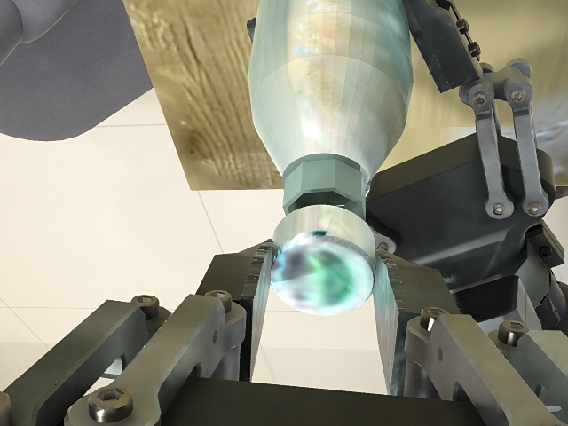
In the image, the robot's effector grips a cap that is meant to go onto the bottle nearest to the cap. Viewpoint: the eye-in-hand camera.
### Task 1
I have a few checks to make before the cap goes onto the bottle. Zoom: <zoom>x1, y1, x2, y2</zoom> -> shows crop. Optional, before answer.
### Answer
<zoom>240, 150, 420, 330</zoom>
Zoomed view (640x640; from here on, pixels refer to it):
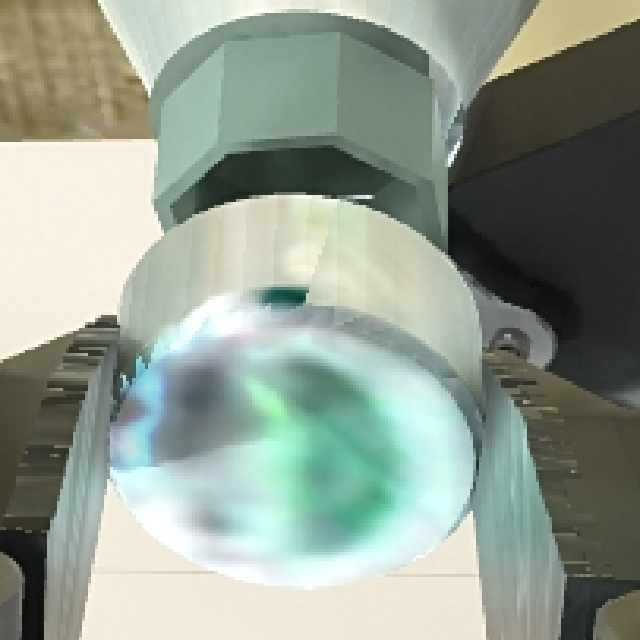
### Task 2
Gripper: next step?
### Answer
Tilt the cap's tail end 13° to the far side, pivoting on its leading end. Shift the cap 2 mm to the near side. Then push it straight on.
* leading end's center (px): (297, 337)
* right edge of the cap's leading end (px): (484, 348)
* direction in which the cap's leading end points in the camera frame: [0.08, -0.62, 0.78]
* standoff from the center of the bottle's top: 10 mm
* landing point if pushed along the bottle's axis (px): (302, 244)
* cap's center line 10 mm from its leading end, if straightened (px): (292, 439)
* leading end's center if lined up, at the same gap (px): (295, 321)
